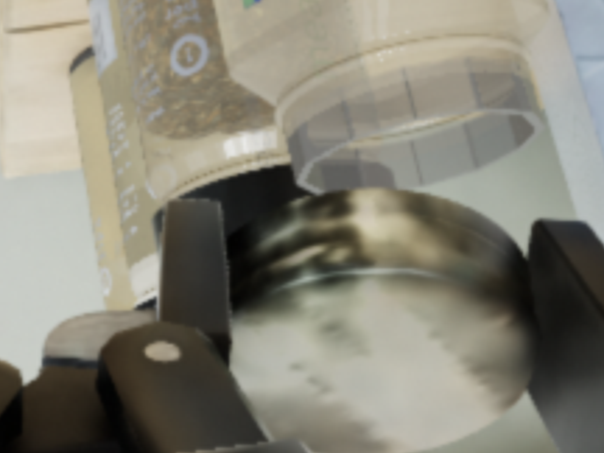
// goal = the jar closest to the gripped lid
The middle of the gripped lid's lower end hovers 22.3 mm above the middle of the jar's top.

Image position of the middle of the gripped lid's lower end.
(363, 297)

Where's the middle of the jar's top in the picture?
(419, 156)

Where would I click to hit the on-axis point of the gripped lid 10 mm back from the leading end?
(369, 362)

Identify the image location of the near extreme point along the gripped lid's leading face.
(340, 188)

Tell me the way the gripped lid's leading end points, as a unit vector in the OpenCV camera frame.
[-0.01, -0.67, 0.74]

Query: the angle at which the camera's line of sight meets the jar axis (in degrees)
75 degrees

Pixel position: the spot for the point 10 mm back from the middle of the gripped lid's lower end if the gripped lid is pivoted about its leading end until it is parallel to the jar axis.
(380, 373)

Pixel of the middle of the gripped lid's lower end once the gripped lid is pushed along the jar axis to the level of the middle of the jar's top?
(327, 139)

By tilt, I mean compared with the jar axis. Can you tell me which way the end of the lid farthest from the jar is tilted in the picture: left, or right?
Left

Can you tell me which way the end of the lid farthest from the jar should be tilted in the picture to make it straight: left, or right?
Right

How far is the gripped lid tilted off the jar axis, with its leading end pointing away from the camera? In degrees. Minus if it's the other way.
27

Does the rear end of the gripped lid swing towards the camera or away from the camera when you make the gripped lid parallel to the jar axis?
away

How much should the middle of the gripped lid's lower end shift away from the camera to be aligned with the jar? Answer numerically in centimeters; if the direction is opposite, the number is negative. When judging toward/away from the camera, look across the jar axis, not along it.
1.88

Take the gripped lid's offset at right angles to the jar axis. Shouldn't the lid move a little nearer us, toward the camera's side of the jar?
No
